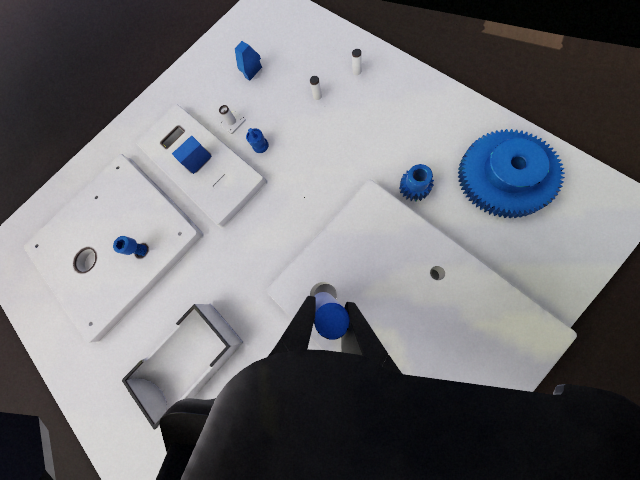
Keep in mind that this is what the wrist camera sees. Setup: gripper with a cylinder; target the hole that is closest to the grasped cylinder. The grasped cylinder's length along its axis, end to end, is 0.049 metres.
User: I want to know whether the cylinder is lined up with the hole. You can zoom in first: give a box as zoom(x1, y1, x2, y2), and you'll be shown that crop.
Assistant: zoom(260, 250, 360, 350)
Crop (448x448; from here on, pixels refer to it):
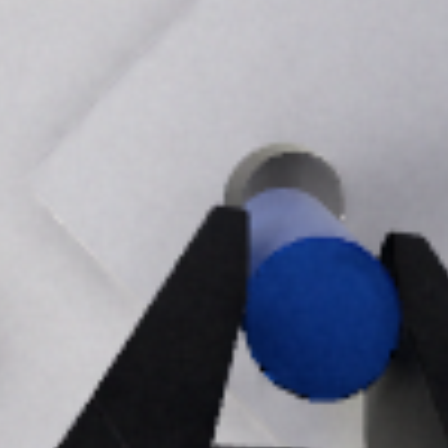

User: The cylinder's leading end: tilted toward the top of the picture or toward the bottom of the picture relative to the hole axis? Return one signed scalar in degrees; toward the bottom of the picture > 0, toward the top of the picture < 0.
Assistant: -9

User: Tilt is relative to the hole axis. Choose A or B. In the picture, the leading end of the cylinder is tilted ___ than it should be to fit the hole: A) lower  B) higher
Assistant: B

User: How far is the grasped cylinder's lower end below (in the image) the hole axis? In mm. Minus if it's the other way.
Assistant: +6.4

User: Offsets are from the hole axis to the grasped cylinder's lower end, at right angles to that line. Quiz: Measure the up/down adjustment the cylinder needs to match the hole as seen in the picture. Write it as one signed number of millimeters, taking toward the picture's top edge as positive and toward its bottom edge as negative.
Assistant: +6.4 mm

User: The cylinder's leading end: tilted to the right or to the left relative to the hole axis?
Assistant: Left

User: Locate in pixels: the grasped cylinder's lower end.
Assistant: [283, 247]

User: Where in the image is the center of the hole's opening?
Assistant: [283, 202]

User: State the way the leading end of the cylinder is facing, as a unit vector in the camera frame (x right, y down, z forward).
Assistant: [-0.07, 0.09, 0.99]

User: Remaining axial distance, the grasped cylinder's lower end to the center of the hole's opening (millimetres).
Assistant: Hard to tell when looking along the axis: probably 5 to 24 mm. A look from the side would settle it.

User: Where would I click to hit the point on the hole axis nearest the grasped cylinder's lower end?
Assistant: [274, 199]

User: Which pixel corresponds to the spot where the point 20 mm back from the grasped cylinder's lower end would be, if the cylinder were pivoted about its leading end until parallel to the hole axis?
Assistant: [261, 244]

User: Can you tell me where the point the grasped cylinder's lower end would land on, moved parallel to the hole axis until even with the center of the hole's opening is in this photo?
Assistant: [292, 248]

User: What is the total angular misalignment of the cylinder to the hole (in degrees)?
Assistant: 15
